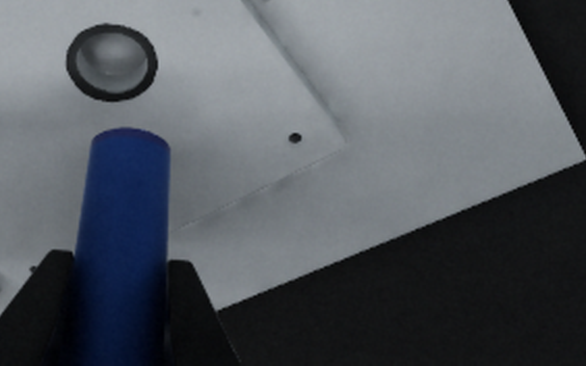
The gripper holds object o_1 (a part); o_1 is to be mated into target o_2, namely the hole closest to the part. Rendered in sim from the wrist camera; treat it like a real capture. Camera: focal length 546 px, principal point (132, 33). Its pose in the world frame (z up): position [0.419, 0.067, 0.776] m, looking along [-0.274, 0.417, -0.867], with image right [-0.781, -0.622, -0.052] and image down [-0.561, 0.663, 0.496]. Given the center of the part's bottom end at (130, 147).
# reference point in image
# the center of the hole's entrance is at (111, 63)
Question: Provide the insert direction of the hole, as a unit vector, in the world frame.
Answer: [0.00, 0.00, -1.00]

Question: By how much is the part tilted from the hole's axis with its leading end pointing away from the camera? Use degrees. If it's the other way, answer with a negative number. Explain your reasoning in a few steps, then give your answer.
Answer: Leading end at (130, 147)
30 mm back along its center line: (116, 310)
If it were straight, that would be at (119, 281)
The difference has a component of 39.1 px away from the camera
At about 3.97 px/mm, that's 39.1 / 3.97 = 9.8 mm
Its back end leans asin(9.8 / 30) = 19° that way, so its leading end points toward the camera
Answer: -19

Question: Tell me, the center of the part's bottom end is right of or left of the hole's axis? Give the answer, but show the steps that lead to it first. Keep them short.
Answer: Leading end at (130, 147), hole at (111, 63)
Gap along the axis ≈ 25.1 mm
Pushed straight in, it lands at (136, 76)
Its miss has a component of 26.2 px right
Scale that way ≈ 4.2 px/mm
Offset = 26.2 / 4.2 = 6.2 mm
Answer: Right

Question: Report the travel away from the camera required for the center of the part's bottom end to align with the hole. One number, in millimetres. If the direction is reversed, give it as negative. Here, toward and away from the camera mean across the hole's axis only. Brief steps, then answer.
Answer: Leading end at (130, 147), hole at (111, 63)
Gap along the axis ≈ 25.1 mm
Pushed straight in, it lands at (136, 76)
Its miss has a component of 9.5 px away from the camera
Scale that way ≈ 3.5 px/mm
Offset = 9.5 / 3.5 = 2.7 mm
Answer: -2.7

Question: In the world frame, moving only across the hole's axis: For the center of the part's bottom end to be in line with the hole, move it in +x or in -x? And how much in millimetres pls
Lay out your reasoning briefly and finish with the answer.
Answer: Move right ≈ -6.2 mm, along [-0.84, -0.54, 0.00]
Move away from the camera ≈ -2.7 mm, along [-0.54, 0.84, 0.00]
x: -6.2 × -0.84 + -2.7 × -0.54 = 6.7 mm
Answer: +x, 6.7 mm

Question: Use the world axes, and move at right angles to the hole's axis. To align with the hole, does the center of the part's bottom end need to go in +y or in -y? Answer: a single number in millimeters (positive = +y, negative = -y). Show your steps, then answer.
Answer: Move right ≈ -6.2 mm, along [-0.84, -0.54, 0.00]
Move away from the camera ≈ -2.7 mm, along [-0.54, 0.84, 0.00]
y: -6.2 × -0.54 + -2.7 × 0.84 = 1.1 mm
Answer: 1.1

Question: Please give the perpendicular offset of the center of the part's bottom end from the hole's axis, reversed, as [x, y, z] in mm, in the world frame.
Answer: [6.7, 1.0, 0.0]
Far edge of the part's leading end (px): (127, 166)
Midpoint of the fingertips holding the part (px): (127, 265)
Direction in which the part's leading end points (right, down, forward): [0.08, -0.75, 0.66]
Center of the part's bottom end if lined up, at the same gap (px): (100, 133)
